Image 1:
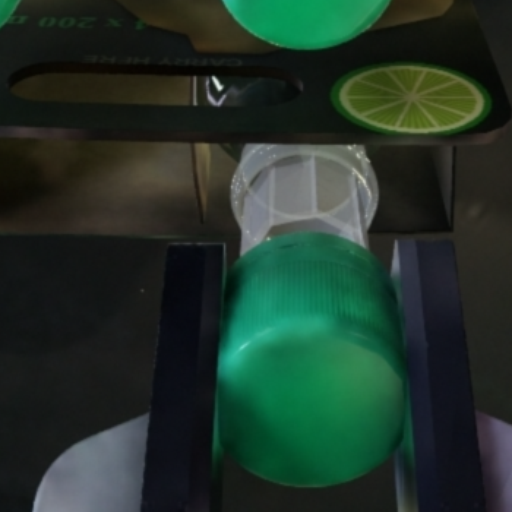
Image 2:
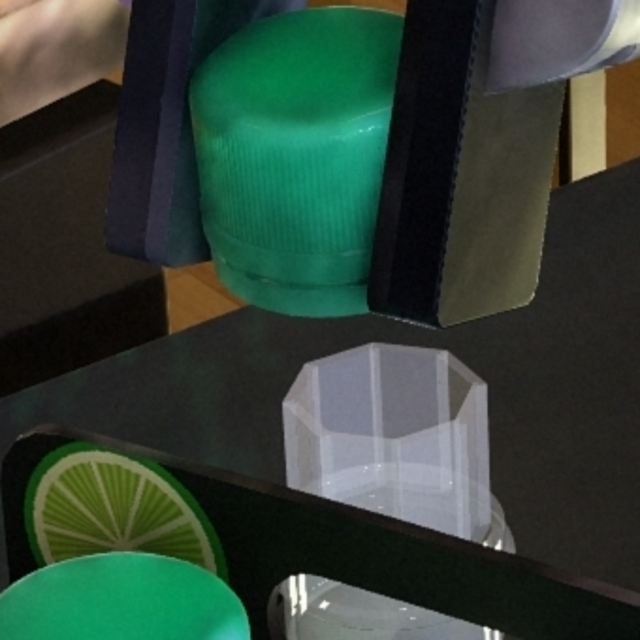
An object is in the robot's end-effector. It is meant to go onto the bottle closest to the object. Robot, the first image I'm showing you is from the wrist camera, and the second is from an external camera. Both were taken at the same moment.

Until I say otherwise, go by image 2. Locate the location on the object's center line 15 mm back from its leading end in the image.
(325, 116)

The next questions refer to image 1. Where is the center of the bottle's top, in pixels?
(305, 263)

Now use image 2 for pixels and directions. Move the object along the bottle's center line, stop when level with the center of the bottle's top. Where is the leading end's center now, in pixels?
(349, 429)

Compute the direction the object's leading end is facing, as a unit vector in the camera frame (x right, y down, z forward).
[0.10, 0.84, 0.53]

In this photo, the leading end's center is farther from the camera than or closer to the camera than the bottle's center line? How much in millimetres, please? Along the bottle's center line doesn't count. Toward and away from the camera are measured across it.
7 mm closer

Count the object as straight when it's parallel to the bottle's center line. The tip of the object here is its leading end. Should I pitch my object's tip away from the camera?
No.

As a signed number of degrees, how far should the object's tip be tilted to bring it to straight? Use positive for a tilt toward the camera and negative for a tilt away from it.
+3°

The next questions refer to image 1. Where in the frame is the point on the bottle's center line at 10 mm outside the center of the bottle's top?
(306, 303)

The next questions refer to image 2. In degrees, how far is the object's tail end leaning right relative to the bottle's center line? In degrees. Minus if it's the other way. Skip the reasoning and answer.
-3

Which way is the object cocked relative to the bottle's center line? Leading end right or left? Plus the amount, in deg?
3° right

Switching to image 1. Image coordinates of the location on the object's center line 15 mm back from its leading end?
(310, 380)

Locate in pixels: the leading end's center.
(306, 310)

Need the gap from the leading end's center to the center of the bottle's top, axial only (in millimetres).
21

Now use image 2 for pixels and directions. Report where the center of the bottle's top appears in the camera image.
(385, 393)

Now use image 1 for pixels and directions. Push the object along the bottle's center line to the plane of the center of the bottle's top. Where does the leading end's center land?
(304, 223)

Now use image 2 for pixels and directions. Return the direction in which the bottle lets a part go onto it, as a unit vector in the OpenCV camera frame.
[0.05, 0.87, 0.48]

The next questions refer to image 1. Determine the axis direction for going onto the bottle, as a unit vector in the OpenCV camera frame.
[-0.02, -0.46, 0.89]

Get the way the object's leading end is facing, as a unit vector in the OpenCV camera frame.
[-0.04, -0.39, 0.92]

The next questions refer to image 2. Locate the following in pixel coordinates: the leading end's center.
(340, 247)

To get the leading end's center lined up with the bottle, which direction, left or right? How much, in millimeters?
4 mm right

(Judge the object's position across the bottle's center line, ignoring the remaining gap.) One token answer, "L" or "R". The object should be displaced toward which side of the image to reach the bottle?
R

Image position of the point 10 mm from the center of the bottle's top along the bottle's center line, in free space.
(381, 309)
